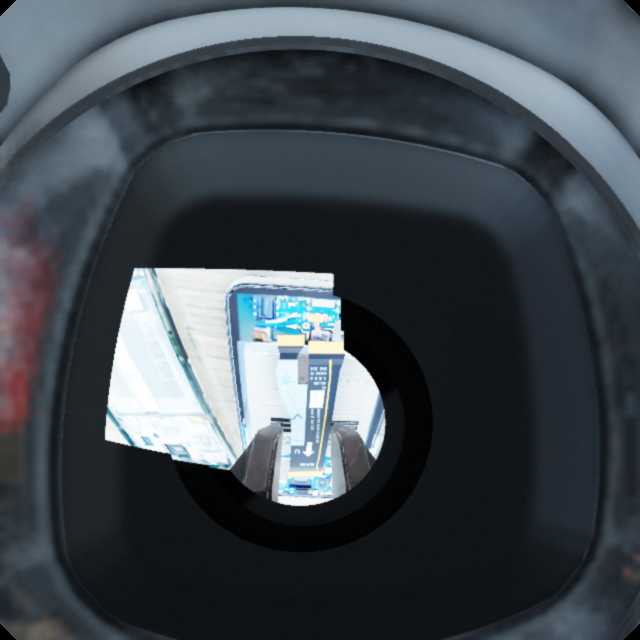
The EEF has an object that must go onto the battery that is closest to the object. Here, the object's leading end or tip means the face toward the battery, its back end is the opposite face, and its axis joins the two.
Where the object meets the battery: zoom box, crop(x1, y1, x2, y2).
crop(210, 250, 490, 530)
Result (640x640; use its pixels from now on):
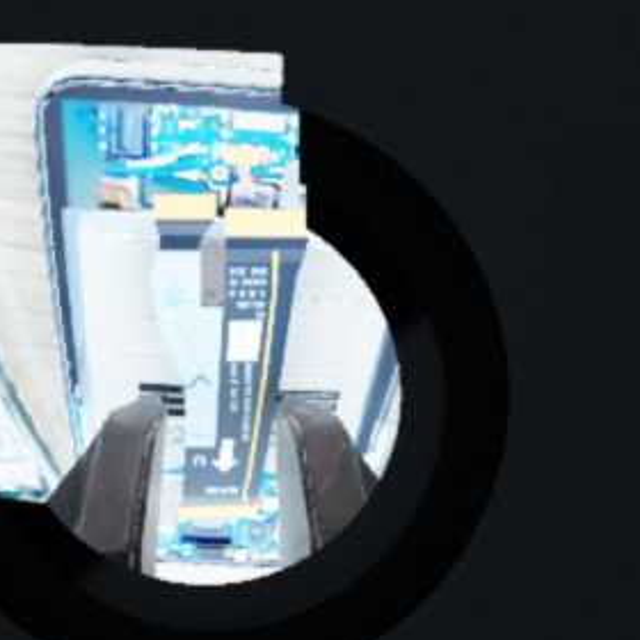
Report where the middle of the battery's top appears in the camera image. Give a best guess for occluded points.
(232,371)
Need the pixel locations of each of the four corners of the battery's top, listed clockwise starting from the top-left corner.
(73,228), (408,244), (347,466), (101,457)
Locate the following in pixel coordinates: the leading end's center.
(230,395)
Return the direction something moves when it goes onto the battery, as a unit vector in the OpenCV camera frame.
[-0.01, -0.51, 0.86]
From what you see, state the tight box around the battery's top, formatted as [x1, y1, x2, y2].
[73, 228, 408, 466]
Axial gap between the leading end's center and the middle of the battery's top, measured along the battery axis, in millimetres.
10.3 mm
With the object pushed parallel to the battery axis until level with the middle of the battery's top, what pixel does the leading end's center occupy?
(230,356)
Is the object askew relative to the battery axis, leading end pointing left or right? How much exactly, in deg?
left, 1.5 degrees
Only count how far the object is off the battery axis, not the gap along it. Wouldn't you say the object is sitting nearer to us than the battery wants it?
Yes
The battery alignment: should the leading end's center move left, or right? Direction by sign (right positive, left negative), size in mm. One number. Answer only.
0.4
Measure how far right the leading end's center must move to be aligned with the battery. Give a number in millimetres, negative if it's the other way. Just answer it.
0.4
